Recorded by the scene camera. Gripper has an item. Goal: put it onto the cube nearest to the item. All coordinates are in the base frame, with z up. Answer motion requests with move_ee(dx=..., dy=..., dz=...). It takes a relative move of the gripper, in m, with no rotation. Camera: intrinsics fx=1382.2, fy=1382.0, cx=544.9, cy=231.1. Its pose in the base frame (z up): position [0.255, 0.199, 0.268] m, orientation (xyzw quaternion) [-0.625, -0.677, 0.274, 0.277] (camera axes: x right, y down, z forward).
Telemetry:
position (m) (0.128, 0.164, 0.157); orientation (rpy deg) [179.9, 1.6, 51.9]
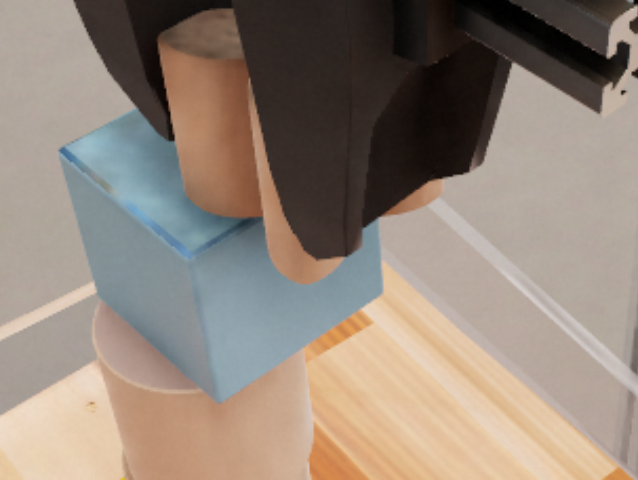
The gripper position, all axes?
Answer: (0.128, 0.164, 0.157)
